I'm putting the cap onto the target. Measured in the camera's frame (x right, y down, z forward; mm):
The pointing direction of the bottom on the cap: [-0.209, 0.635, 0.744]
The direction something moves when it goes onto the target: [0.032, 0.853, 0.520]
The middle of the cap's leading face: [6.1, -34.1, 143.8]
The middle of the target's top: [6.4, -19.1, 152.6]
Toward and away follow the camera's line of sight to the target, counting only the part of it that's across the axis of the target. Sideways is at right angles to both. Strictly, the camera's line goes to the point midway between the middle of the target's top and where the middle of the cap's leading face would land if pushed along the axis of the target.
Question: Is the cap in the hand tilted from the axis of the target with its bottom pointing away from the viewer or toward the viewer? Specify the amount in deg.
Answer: Away, 18°

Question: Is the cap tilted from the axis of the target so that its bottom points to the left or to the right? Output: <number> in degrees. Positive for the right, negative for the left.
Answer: -14

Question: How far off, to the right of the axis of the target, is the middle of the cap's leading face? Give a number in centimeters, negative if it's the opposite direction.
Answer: +0.02
